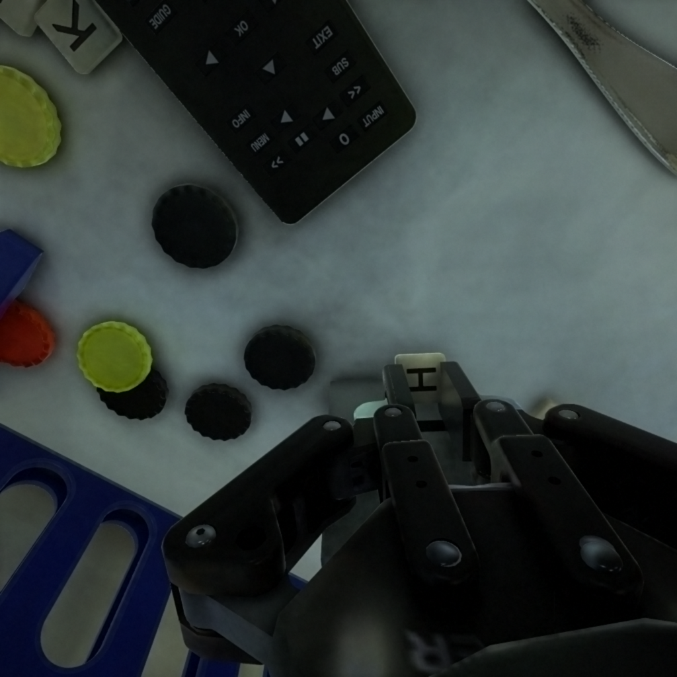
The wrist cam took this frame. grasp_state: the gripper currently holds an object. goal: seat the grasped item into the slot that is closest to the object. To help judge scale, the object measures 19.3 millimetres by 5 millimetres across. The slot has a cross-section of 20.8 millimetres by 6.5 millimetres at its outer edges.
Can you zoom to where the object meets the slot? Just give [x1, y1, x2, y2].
[370, 330, 490, 450]
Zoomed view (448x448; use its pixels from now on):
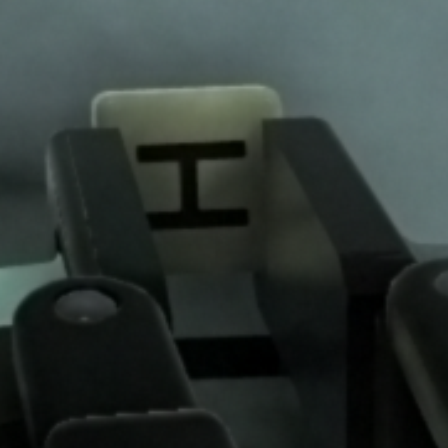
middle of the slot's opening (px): (190, 358)
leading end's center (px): (191, 271)
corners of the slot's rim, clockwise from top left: (91, 342), (281, 335), (293, 374), (97, 382)
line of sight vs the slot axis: 50 deg
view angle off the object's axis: 79 deg
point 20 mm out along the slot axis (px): (197, 208)
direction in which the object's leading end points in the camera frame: [0.04, 1.00, 0.04]
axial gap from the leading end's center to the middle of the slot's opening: 12.0 mm
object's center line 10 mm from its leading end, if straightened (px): (194, 193)
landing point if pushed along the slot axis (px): (187, 359)
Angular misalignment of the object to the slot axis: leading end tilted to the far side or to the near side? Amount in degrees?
26 deg to the near side
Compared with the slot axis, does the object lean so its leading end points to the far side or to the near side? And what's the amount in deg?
26 deg to the near side
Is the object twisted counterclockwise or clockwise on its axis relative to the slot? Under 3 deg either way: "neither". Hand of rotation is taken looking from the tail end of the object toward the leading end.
neither
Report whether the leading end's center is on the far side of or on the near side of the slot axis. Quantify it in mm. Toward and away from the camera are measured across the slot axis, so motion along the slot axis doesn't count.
0.2 mm to the near side
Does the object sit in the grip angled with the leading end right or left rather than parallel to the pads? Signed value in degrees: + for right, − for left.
0
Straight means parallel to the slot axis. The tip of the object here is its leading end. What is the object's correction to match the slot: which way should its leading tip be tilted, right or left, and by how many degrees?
Left, 4 degrees
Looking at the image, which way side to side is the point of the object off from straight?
Right
